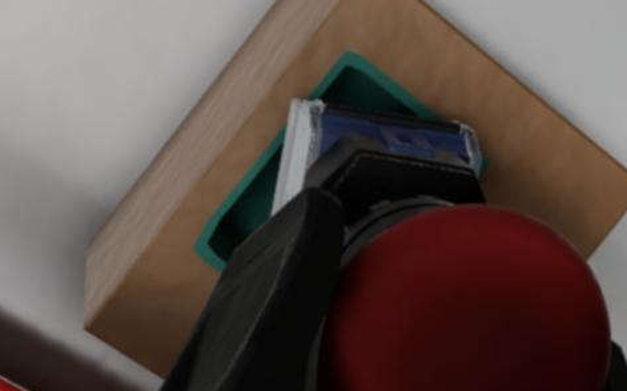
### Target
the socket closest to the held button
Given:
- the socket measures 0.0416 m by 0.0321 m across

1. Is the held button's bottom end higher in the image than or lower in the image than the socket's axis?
Higher
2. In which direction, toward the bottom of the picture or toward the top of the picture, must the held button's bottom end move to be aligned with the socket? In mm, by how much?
Down, 1 mm
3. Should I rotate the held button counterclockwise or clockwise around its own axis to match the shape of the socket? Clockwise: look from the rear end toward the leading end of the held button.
Clockwise
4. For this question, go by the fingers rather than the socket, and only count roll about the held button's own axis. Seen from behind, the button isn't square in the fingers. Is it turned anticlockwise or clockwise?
anticlockwise
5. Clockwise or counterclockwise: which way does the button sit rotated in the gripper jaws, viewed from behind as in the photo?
Counterclockwise
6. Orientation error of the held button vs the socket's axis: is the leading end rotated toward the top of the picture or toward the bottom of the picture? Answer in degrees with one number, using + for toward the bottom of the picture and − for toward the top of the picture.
0
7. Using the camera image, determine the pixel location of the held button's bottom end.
(352, 199)
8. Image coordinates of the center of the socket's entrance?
(343, 204)
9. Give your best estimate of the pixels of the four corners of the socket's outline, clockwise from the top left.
(346, 59), (480, 164), (340, 340), (200, 245)
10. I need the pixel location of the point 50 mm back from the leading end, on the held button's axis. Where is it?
(424, 298)
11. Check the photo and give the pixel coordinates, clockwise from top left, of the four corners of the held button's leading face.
(291, 97), (446, 120), (410, 295), (259, 279)
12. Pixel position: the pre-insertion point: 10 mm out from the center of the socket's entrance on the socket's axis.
(354, 220)
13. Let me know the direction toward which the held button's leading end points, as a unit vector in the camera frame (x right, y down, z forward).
[-0.22, -0.24, 0.95]
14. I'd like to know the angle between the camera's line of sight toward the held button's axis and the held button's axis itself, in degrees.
20 degrees
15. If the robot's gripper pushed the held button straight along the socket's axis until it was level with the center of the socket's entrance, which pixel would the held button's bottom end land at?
(350, 195)
